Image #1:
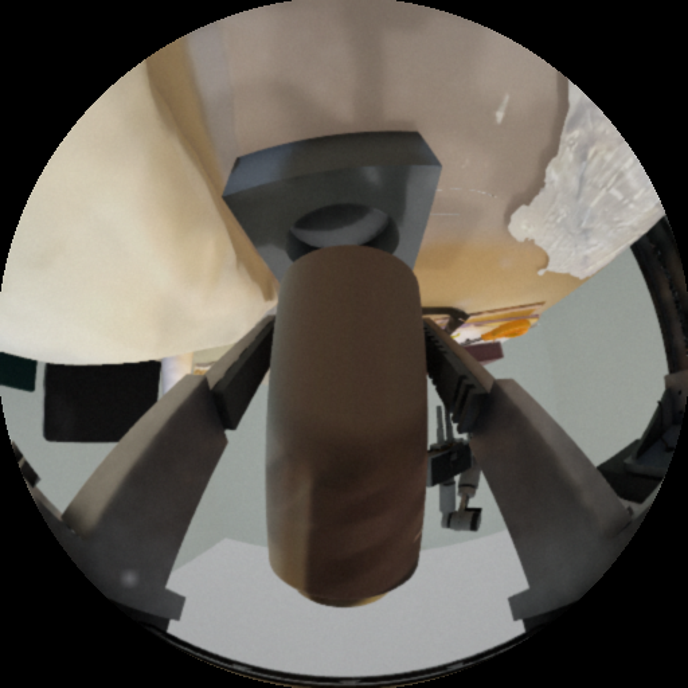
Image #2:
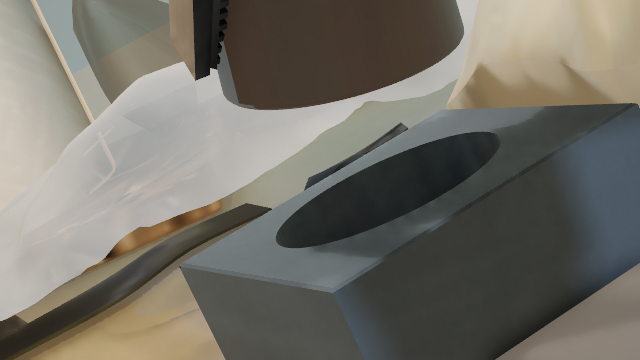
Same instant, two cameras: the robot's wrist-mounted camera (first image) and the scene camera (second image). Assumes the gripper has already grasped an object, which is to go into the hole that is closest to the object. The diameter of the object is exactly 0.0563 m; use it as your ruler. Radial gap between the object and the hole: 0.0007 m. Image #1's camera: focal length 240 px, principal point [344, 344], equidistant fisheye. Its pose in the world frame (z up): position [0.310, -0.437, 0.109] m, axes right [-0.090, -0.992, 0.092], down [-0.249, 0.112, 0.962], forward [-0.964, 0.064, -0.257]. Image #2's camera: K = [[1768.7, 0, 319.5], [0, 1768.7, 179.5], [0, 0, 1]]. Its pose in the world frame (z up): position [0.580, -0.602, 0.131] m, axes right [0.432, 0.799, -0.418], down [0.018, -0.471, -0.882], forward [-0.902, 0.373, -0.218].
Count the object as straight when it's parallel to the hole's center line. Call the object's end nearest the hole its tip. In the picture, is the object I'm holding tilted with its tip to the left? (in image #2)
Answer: Yes
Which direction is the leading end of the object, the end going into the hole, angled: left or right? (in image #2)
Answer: left
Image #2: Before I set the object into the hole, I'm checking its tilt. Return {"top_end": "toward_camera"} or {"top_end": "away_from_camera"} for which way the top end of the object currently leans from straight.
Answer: {"top_end": "toward_camera"}
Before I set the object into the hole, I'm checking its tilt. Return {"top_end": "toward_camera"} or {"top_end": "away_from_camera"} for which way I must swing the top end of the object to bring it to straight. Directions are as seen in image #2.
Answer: {"top_end": "away_from_camera"}
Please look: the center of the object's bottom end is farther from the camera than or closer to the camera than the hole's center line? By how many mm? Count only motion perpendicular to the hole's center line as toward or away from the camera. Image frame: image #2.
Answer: Closer, 8.2 mm
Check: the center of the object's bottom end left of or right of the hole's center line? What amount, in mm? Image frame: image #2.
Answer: Right, 3.0 mm
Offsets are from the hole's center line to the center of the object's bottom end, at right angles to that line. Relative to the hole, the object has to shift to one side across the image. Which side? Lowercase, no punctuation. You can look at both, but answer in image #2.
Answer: left
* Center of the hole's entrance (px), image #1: [342, 245]
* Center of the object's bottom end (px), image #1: [349, 293]
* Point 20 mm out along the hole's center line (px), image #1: [346, 279]
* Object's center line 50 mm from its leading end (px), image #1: [347, 420]
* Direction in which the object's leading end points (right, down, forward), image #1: [0.02, -0.91, 0.41]
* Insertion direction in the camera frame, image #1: [-0.09, -0.96, 0.26]
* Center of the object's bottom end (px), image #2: [344, 64]
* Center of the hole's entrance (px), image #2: [387, 188]
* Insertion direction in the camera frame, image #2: [0.42, 0.88, 0.22]
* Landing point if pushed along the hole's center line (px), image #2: [402, 190]
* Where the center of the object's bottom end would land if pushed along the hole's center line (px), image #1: [342, 234]
